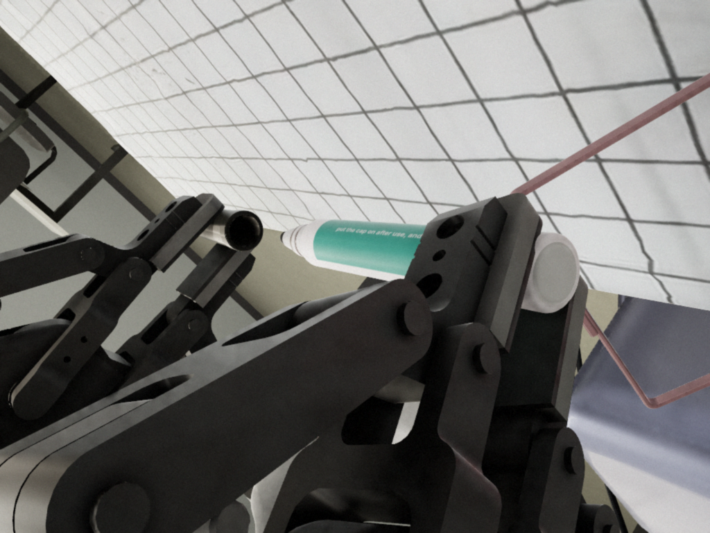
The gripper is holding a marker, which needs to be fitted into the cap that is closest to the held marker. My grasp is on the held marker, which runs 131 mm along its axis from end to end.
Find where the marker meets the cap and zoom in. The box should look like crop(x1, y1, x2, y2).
crop(190, 160, 330, 300)
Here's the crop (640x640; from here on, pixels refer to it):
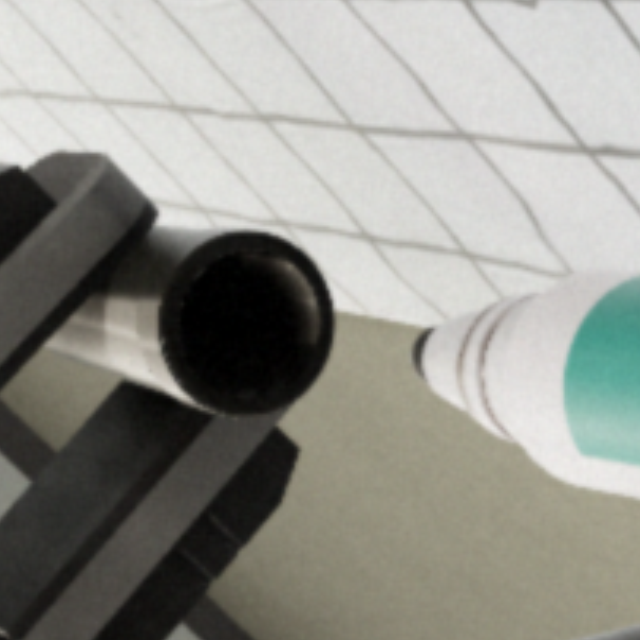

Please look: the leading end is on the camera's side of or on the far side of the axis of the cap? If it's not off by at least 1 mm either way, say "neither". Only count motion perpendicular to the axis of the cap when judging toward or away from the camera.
far side

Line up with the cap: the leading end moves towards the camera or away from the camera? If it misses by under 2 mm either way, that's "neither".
towards

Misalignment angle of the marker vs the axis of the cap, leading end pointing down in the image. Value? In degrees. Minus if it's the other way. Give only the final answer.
2

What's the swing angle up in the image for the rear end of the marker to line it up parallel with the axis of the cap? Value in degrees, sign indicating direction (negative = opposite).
-2
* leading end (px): (418, 353)
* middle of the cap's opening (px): (250, 325)
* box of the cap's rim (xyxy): [179, 250, 319, 399]
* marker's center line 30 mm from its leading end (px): (590, 376)
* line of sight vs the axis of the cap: 22 degrees
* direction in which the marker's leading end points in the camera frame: [-0.52, -0.09, 0.85]
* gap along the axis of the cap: 17 mm
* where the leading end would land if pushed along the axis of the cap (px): (335, 336)
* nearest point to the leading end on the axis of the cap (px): (330, 341)
